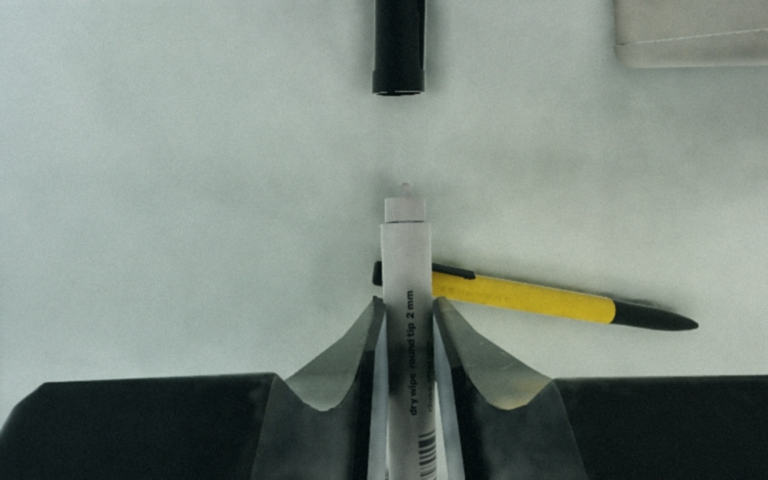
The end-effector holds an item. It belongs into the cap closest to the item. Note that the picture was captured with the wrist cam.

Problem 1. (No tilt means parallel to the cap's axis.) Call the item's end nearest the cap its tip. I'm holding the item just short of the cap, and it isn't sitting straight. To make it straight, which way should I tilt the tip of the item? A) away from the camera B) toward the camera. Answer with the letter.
B
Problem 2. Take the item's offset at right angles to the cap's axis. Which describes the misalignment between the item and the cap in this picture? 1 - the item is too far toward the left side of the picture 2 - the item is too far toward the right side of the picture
2
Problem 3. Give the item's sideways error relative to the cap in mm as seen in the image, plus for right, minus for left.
+1 mm
